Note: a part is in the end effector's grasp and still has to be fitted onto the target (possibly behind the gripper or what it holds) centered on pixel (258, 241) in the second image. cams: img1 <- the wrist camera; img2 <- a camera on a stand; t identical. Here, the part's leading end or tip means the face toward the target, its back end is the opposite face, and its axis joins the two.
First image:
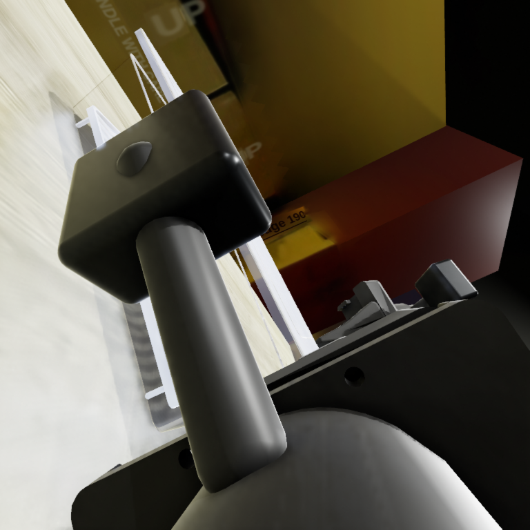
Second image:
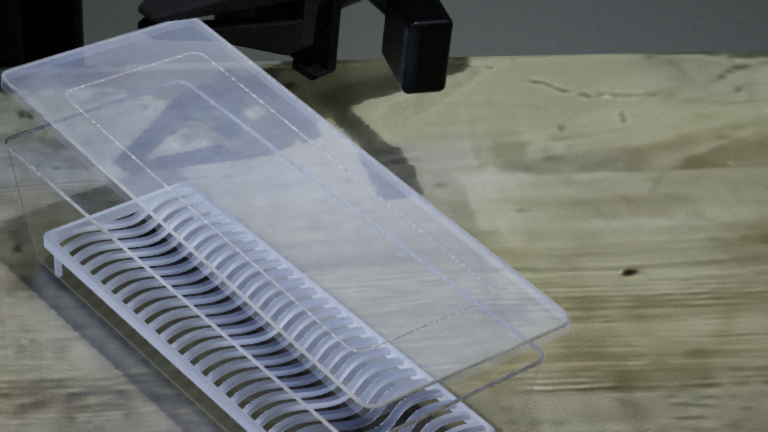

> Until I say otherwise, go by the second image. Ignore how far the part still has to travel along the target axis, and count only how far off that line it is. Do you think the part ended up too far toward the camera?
No

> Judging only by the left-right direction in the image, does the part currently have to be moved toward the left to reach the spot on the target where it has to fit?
Yes

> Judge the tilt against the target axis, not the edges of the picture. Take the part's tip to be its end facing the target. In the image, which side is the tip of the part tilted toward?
Left
